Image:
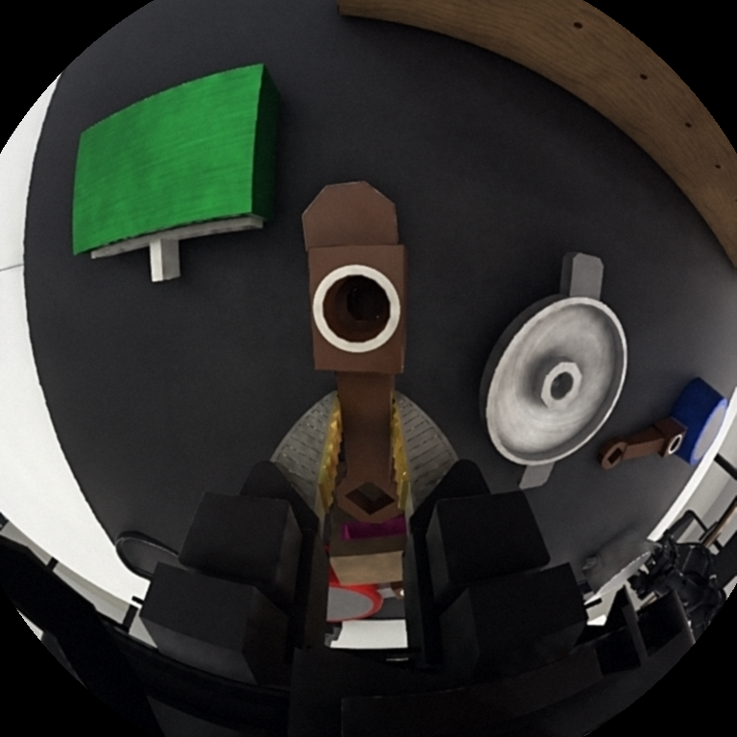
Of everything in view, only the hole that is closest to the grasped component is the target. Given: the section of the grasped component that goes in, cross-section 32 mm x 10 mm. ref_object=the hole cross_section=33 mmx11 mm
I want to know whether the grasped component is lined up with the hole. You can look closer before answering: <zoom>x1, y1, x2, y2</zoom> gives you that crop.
<zoom>200, 300, 490, 590</zoom>
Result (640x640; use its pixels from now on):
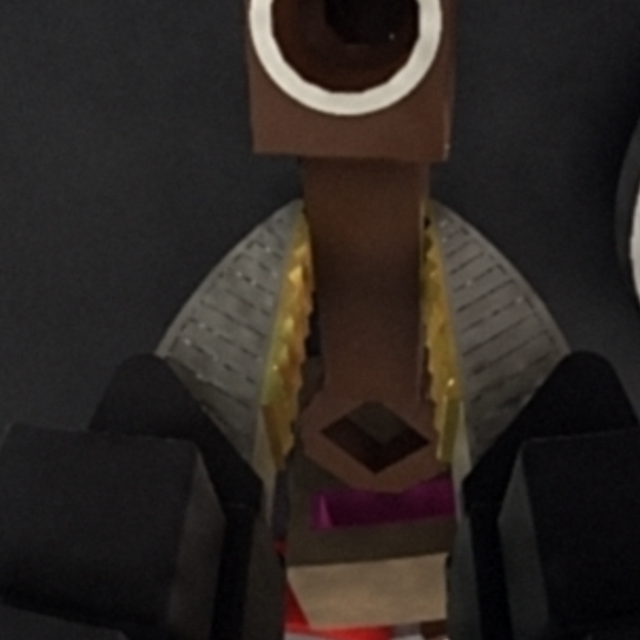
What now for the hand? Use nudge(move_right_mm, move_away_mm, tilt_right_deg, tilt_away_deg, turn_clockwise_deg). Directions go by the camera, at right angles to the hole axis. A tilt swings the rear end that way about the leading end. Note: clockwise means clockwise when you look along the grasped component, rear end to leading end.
nudge(0.8, 0.1, -7, -2, -11)
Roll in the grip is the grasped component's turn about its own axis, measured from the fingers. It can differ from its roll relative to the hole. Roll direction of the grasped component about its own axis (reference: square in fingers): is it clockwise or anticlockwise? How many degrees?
Clockwise, 9°
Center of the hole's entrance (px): (387, 503)
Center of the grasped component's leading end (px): (378, 475)
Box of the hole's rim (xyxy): [320, 478, 457, 527]
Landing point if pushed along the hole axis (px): (384, 504)
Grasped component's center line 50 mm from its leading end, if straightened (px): (345, 308)
